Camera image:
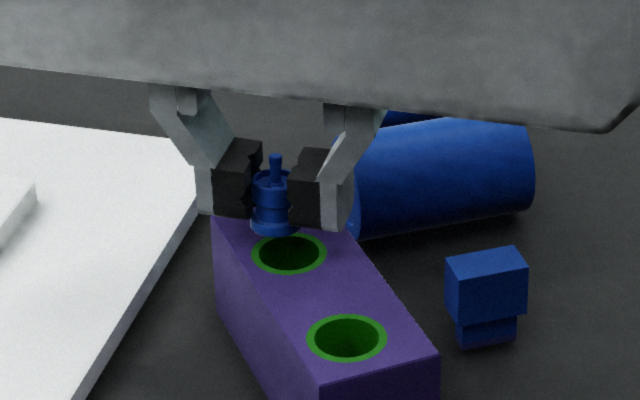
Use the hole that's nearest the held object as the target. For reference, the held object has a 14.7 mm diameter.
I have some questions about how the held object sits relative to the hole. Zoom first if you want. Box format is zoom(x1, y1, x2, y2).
zoom(170, 120, 360, 310)
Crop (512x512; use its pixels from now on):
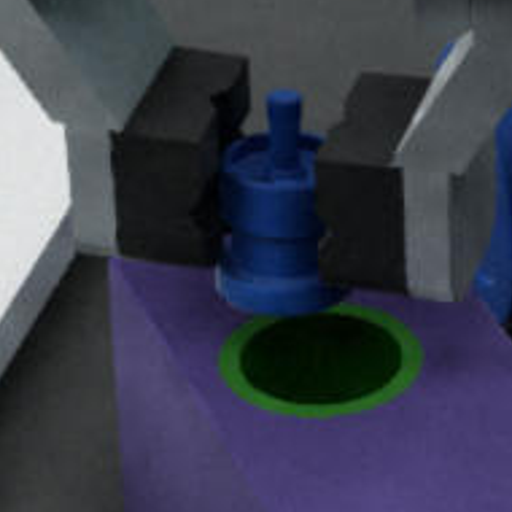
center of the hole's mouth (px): (320, 358)
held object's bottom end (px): (285, 286)
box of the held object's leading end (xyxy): [216, 253, 355, 319]
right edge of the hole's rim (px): (402, 355)
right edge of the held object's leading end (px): (355, 285)
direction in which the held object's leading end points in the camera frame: [0.00, 0.89, 0.46]
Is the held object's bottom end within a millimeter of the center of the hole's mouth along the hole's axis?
no
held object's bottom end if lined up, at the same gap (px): (319, 315)
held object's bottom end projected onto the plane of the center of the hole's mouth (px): (287, 329)
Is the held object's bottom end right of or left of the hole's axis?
left
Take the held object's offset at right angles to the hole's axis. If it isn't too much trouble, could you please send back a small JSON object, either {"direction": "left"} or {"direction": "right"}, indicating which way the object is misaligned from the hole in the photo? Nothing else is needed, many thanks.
{"direction": "left"}
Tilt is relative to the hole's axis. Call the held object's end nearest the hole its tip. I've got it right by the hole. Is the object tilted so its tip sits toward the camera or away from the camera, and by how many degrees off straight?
Tip toward the camera, 5°
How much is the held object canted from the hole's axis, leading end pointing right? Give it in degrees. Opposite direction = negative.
-2
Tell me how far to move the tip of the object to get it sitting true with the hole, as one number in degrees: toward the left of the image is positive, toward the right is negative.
-2°
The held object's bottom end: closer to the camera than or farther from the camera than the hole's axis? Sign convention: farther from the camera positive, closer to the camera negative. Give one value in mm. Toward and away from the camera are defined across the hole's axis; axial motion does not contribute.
6
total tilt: 6°
